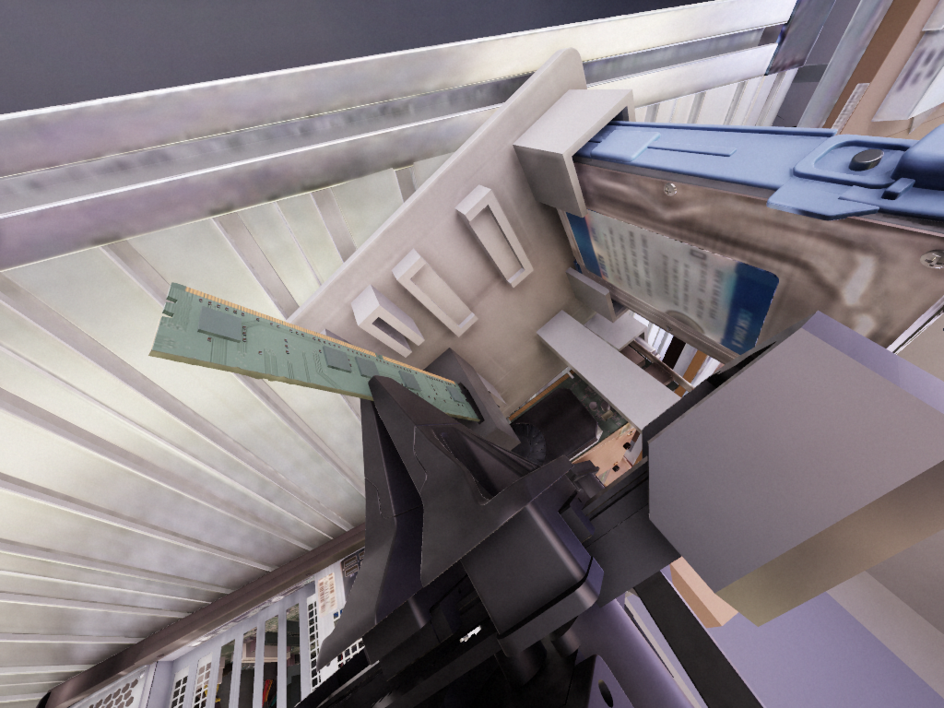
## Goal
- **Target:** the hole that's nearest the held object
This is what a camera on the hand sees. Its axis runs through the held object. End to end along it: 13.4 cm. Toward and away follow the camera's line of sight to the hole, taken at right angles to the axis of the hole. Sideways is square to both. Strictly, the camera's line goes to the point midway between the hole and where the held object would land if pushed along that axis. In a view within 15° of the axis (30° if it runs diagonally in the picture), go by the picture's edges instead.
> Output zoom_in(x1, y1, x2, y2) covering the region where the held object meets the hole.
zoom_in(260, 230, 490, 460)
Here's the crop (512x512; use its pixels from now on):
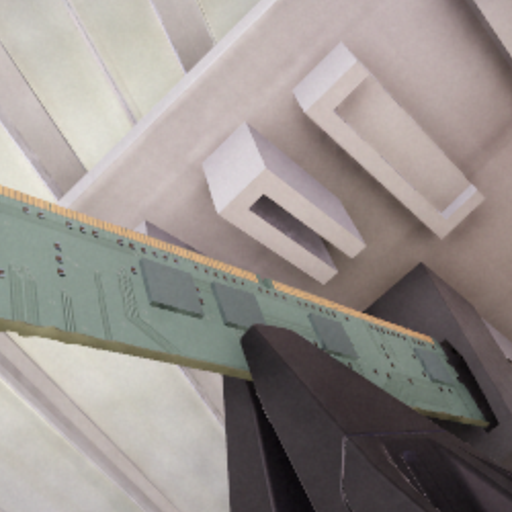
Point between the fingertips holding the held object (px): (258, 343)
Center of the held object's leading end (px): (460, 380)
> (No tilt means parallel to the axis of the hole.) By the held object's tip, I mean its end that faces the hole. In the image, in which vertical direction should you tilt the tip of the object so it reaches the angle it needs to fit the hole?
Down
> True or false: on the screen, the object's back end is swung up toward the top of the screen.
False
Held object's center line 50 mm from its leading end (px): (324, 341)
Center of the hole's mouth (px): (465, 383)
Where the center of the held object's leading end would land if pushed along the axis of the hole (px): (464, 383)
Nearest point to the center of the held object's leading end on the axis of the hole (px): (461, 380)
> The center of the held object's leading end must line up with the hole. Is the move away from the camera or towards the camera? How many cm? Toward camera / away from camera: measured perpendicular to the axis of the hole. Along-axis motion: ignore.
Towards, 0.01 cm
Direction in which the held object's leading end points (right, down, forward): [0.57, 0.29, 0.77]
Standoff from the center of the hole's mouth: 0.22 cm
